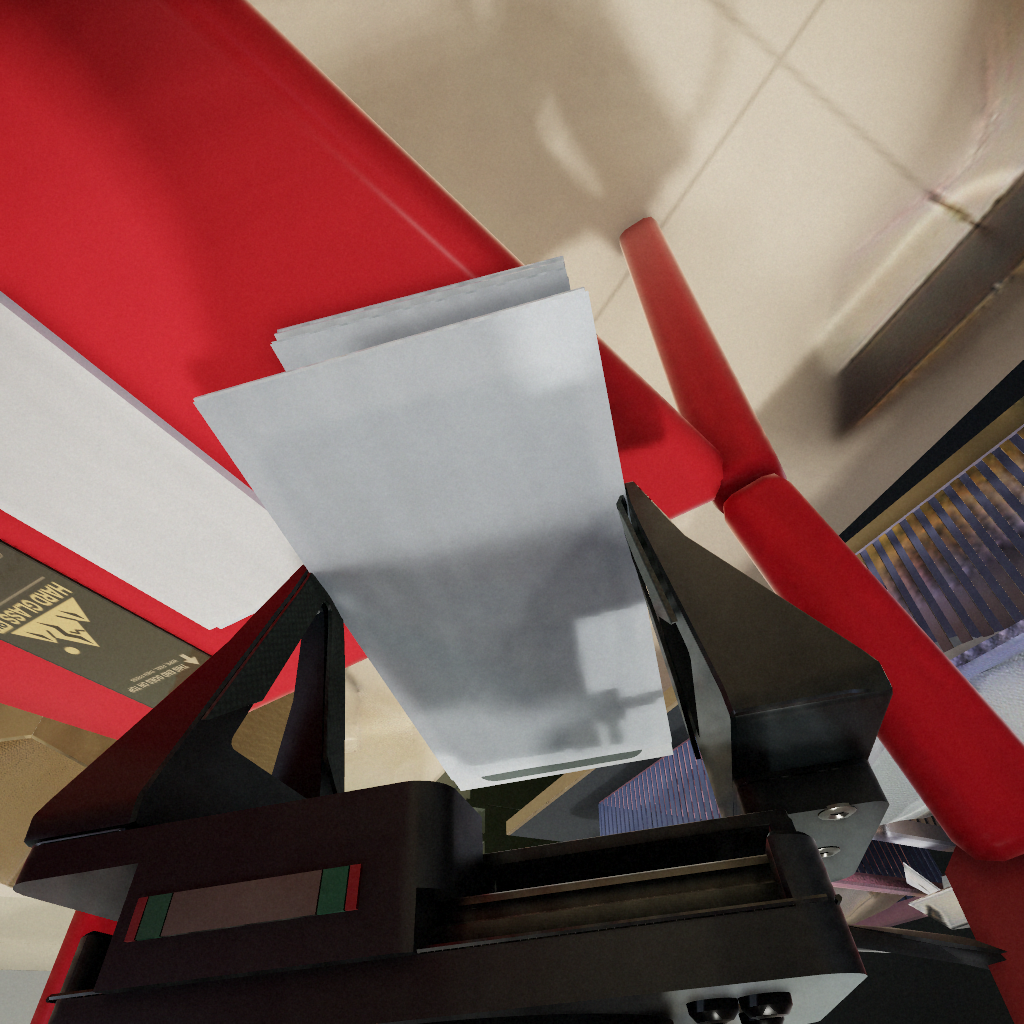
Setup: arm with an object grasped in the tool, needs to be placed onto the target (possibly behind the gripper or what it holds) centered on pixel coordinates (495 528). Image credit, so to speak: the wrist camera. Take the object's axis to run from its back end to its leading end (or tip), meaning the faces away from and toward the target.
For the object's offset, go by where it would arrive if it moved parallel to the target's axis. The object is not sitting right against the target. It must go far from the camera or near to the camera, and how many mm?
Far from the camera, by 11.3 mm.
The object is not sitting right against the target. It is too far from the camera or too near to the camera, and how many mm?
Too near to the camera, by 11.3 mm.
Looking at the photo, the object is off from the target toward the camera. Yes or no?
Yes
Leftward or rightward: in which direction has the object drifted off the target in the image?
Rightward
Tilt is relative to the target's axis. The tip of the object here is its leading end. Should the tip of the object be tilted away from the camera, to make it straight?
No
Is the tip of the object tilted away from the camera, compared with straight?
Yes
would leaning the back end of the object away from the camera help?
yes
